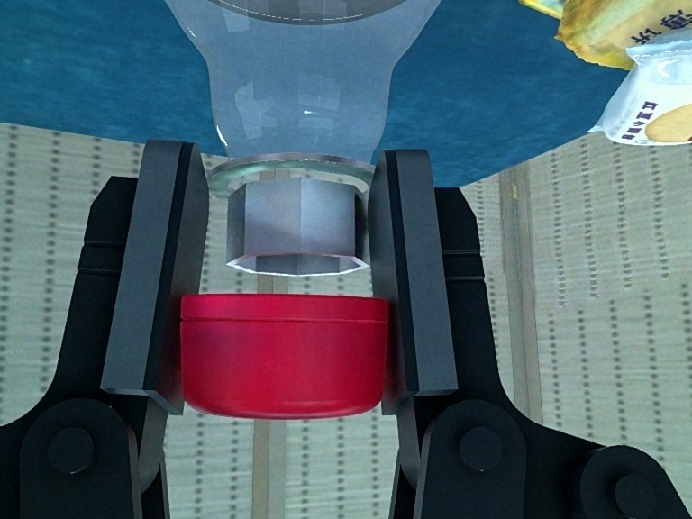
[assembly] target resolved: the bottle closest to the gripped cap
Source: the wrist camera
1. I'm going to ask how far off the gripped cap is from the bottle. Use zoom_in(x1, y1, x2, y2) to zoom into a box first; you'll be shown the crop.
zoom_in(100, 0, 510, 410)
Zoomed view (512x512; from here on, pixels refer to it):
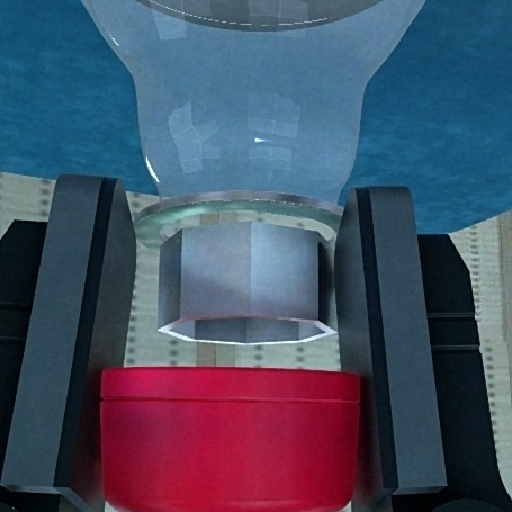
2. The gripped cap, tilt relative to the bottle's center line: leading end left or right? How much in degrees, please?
Right, 1°
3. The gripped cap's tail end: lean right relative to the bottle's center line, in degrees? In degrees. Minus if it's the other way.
-1
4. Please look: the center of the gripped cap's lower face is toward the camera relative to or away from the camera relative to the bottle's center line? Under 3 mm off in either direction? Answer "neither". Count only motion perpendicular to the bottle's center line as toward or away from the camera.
Toward
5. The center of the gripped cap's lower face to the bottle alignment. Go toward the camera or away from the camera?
Away
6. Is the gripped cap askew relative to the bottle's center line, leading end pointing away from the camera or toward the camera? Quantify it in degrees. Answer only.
Toward, 4°
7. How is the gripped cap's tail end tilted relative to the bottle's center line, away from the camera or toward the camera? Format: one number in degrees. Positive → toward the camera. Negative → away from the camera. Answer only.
-4
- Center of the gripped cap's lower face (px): [233, 373]
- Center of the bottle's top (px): [248, 331]
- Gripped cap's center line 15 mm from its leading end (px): [229, 500]
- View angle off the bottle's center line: 80°
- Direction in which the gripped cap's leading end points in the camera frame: [0.02, -0.99, 0.11]
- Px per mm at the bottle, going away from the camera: 1.2
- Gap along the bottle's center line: 8 mm
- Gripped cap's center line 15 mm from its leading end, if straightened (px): [231, 500]
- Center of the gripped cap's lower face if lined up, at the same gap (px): [247, 386]
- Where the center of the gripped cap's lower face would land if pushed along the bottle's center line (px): [233, 309]
